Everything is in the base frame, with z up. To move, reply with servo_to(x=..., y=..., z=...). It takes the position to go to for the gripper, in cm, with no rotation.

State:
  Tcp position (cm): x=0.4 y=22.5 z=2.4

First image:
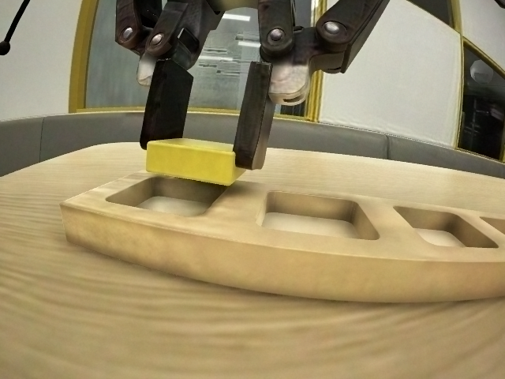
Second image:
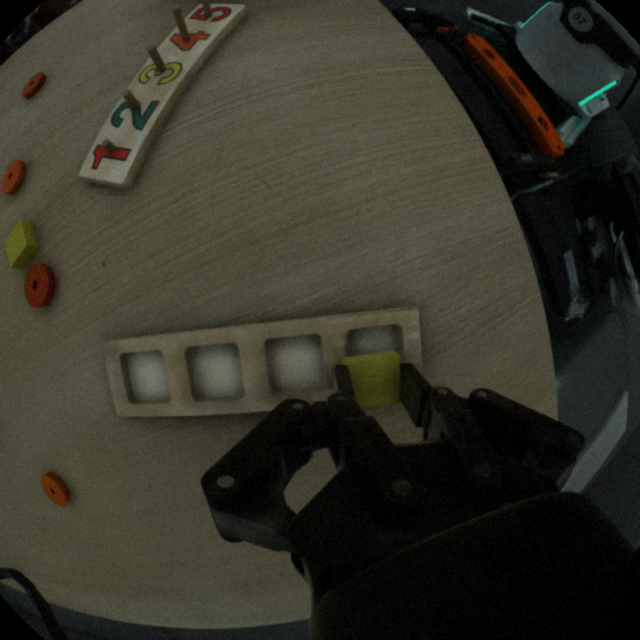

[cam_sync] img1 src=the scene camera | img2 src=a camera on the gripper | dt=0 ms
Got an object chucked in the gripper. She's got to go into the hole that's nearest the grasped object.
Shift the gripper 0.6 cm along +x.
servo_to(x=1.0, y=22.5, z=2.4)
